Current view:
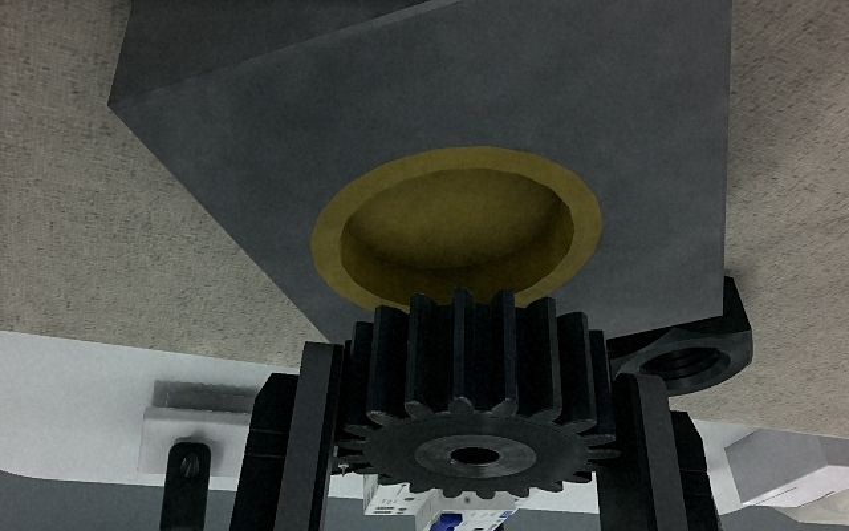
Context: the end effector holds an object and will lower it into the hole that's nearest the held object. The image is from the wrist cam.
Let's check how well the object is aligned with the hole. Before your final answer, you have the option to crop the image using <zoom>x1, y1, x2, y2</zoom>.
<zoom>220, 91, 660, 531</zoom>
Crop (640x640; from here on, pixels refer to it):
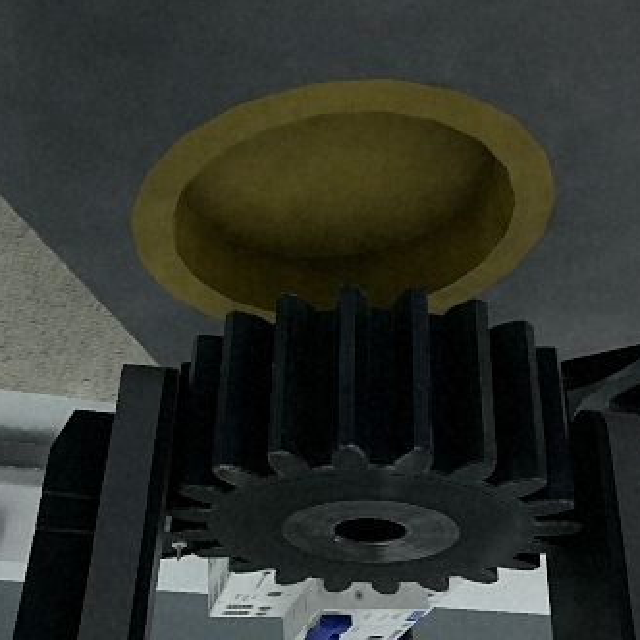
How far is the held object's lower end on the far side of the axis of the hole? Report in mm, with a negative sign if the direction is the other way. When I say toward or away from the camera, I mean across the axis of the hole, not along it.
-2.1
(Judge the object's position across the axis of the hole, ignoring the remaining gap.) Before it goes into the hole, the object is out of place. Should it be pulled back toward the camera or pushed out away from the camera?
Pushed out
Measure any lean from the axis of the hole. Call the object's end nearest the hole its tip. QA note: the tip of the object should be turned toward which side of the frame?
Left
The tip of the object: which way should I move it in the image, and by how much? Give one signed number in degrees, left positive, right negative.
6°
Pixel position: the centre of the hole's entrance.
(343, 227)
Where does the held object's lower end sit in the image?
(370, 385)
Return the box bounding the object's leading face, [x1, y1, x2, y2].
[183, 283, 562, 461]
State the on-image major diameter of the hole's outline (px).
344 px
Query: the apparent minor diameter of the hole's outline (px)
201 px
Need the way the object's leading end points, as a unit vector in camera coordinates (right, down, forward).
[0.04, -0.83, 0.56]
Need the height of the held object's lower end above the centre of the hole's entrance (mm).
27.6 mm
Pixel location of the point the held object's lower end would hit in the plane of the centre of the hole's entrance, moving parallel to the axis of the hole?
(349, 217)
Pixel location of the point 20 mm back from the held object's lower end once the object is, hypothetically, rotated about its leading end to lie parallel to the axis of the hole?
(388, 531)
